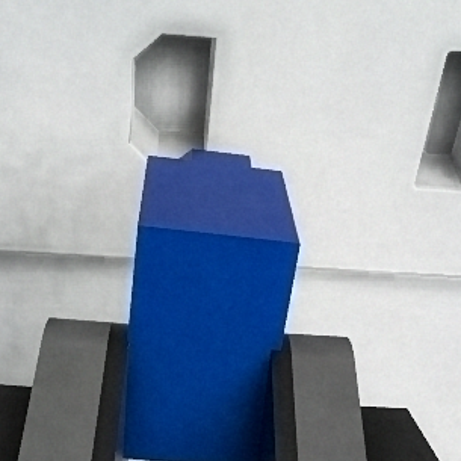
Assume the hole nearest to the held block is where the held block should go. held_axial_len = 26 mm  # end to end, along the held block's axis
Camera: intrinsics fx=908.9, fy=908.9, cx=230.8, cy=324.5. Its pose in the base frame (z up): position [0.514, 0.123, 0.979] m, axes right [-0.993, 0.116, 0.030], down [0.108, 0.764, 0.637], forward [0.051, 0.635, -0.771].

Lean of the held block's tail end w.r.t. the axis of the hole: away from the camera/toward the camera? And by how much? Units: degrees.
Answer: toward, 10.8°
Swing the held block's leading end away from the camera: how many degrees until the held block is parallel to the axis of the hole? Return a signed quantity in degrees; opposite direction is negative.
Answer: -10.8
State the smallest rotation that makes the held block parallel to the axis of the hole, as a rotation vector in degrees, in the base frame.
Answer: [-11, 2, 0]
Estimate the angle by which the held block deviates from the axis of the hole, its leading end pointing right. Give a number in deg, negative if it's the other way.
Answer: +0.2
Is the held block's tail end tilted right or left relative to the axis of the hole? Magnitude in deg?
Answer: left, 0.2°
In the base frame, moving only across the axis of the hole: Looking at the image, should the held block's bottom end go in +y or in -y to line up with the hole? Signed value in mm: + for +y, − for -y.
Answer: -0.6
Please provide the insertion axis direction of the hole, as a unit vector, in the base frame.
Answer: [0.00, 0.00, -1.00]
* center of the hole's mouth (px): x=171, y=107
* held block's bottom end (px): x=201, y=227
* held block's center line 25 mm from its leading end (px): x=202, y=349
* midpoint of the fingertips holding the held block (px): x=188, y=456
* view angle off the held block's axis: 22.6°
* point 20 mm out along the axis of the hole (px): x=167, y=189
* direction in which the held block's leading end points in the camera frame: [-0.03, -0.48, 0.88]
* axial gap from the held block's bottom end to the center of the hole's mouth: 27.5 mm
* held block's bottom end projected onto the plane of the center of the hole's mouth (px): x=200, y=107
